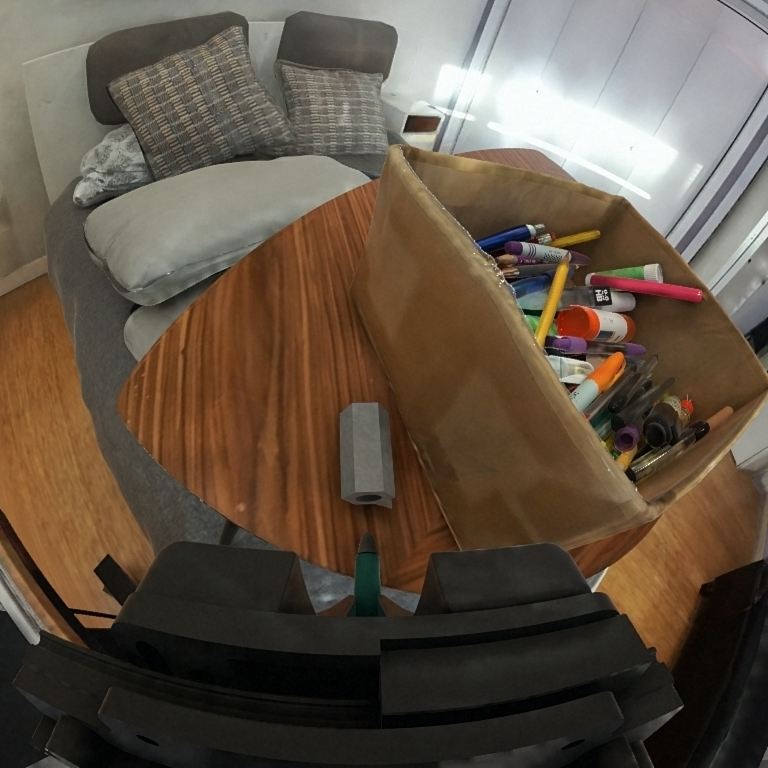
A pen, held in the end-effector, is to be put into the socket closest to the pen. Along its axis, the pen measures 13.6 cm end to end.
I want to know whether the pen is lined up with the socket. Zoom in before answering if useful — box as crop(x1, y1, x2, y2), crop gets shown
crop(280, 450, 470, 640)
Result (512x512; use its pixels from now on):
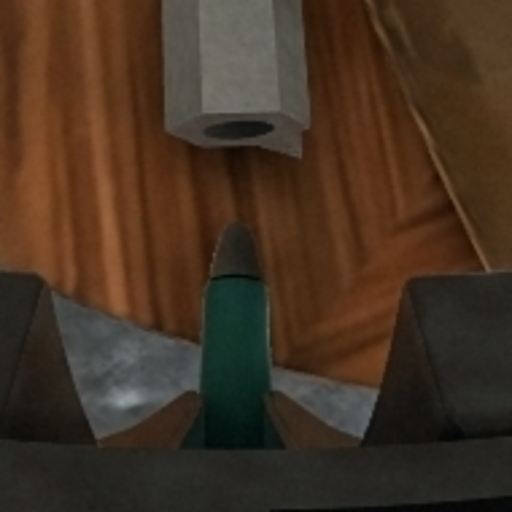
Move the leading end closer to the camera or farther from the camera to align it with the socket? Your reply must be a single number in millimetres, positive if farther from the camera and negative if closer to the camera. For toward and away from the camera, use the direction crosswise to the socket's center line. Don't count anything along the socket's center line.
-1.9
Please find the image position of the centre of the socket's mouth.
(238, 130)
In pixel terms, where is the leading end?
(236, 224)
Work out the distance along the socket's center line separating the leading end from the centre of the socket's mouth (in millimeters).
15.4 mm
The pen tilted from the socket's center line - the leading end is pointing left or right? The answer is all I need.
right
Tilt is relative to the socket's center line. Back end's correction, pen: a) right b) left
a
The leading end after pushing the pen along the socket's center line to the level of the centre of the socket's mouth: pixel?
(232, 133)
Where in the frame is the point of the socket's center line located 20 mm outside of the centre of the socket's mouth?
(245, 249)
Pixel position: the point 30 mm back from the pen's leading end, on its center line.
(235, 404)
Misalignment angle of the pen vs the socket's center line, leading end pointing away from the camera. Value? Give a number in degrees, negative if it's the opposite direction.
10
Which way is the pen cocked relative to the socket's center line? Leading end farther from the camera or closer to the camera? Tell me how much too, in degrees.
farther, 10 degrees
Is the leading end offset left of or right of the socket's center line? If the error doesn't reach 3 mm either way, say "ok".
ok
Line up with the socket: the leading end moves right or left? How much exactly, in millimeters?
right, 1.1 mm
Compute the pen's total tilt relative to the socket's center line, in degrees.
11 degrees
